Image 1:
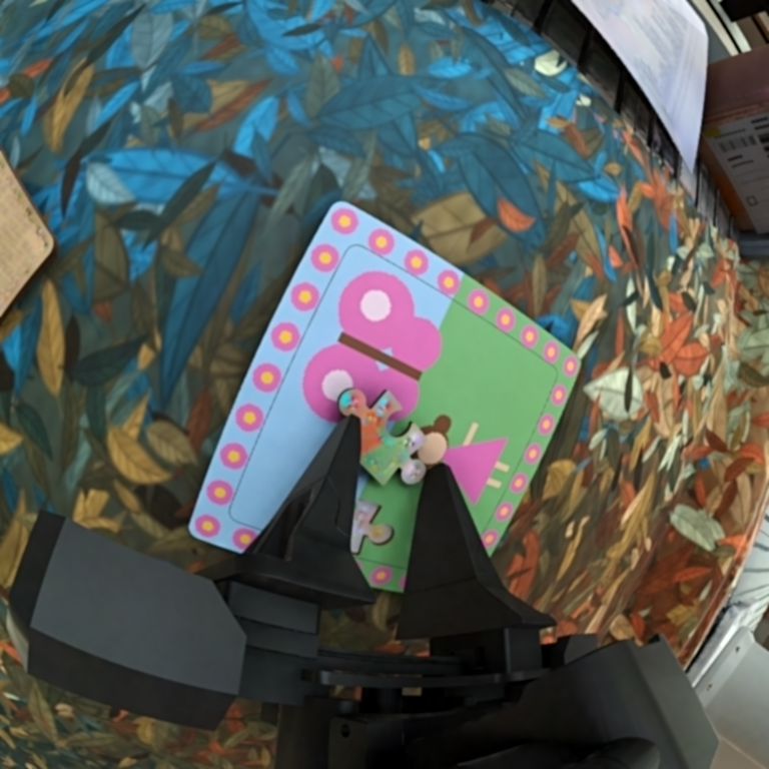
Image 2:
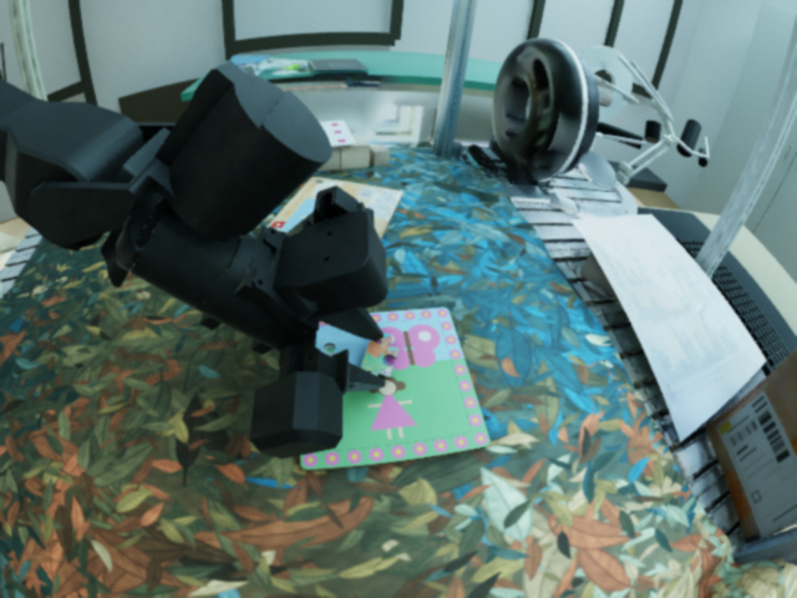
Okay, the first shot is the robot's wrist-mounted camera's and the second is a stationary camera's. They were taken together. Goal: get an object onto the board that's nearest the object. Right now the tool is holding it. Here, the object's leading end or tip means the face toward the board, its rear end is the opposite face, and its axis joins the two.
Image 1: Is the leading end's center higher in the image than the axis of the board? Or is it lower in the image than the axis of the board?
higher
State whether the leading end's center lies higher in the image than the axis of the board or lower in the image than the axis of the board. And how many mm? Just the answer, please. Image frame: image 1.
higher, 4.2 mm
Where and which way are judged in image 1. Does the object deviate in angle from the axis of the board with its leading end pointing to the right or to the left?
left
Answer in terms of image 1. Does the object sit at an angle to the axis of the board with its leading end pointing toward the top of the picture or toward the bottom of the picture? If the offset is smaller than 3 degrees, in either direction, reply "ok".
up
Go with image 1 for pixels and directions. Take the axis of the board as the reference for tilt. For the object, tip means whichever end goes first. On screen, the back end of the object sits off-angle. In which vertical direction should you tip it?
Up
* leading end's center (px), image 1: (383,438)
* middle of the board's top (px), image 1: (414,441)
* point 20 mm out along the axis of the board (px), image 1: (435,456)
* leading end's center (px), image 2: (379,360)
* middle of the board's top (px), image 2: (385,378)
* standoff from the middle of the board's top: 4.5 mm
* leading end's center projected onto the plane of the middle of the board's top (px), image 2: (379,362)
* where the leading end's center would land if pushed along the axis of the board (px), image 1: (379,435)
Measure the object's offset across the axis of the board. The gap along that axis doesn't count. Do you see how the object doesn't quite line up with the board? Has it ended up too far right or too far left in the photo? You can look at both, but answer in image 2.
It's ended up too far left.
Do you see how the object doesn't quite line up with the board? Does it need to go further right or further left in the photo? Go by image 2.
It needs to go further right.
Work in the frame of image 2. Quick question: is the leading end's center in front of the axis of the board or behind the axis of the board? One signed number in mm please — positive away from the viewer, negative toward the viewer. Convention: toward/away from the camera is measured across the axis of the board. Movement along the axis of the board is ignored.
14.7
